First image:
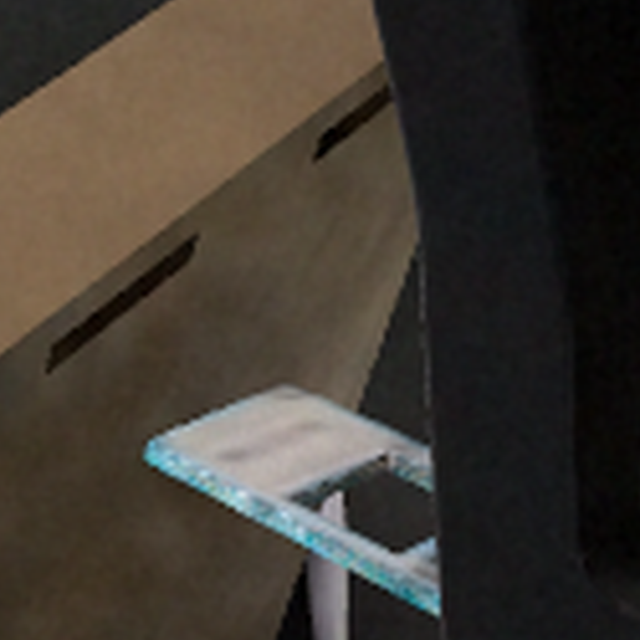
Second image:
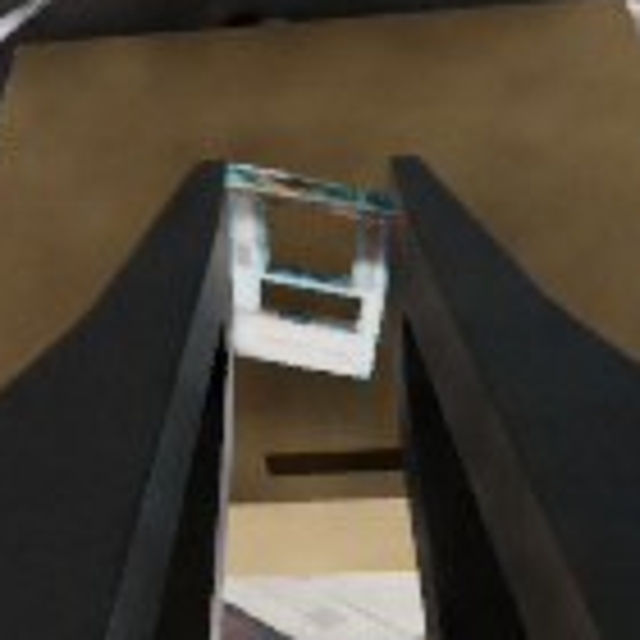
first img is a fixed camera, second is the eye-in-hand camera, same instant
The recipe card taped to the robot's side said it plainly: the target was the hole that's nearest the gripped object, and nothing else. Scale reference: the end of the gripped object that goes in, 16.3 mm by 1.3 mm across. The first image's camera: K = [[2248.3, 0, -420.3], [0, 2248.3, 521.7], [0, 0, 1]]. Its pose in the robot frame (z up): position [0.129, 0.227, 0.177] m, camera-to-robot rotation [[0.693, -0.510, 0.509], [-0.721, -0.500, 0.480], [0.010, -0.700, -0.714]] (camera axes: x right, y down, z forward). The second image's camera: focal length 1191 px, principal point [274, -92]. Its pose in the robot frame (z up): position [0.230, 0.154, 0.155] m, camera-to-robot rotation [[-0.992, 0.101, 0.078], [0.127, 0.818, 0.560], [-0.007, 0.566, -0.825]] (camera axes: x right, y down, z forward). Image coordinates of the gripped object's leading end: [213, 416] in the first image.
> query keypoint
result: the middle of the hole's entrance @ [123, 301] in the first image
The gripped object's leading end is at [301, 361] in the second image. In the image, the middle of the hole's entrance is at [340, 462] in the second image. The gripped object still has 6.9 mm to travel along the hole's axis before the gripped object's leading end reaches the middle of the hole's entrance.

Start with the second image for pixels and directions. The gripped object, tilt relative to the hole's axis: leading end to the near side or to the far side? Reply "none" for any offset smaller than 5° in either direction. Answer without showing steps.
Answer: Far side
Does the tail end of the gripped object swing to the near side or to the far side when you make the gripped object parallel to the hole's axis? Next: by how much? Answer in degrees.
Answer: 12° to the far side
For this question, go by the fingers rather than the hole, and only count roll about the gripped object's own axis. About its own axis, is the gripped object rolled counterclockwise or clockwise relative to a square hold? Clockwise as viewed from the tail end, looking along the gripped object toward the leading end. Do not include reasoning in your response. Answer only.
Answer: Clockwise
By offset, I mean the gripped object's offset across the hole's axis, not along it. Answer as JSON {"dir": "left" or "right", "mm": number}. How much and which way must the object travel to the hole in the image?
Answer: {"dir": "right", "mm": 2.3}
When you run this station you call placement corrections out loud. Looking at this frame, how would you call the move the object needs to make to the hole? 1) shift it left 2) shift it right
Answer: 2
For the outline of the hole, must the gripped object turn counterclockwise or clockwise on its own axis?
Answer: Counterclockwise
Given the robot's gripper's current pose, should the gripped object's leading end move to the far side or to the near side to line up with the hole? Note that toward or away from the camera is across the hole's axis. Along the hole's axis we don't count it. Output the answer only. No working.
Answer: Near side
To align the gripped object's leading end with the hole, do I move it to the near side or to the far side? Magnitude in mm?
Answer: 8.8 mm to the near side
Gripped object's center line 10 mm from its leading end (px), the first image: [332, 476]
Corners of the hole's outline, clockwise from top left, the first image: [51, 346], [199, 230], [191, 260], [44, 376]
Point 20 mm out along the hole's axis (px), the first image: [387, 444]
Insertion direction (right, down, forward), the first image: [-0.72, -0.50, 0.48]
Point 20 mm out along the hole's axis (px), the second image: [321, 354]
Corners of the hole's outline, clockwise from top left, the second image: [263, 454], [417, 447], [419, 469], [262, 477]
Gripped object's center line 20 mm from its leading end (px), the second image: [309, 277]
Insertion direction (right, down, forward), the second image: [0.13, 0.82, 0.56]
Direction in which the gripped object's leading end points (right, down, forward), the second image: [-0.02, 0.70, 0.71]
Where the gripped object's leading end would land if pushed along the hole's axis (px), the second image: [308, 396]
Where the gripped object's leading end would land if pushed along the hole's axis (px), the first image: [130, 370]
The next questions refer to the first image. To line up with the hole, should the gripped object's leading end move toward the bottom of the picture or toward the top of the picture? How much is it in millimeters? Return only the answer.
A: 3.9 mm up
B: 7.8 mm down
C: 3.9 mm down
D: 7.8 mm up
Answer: A
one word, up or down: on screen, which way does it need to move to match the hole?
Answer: up
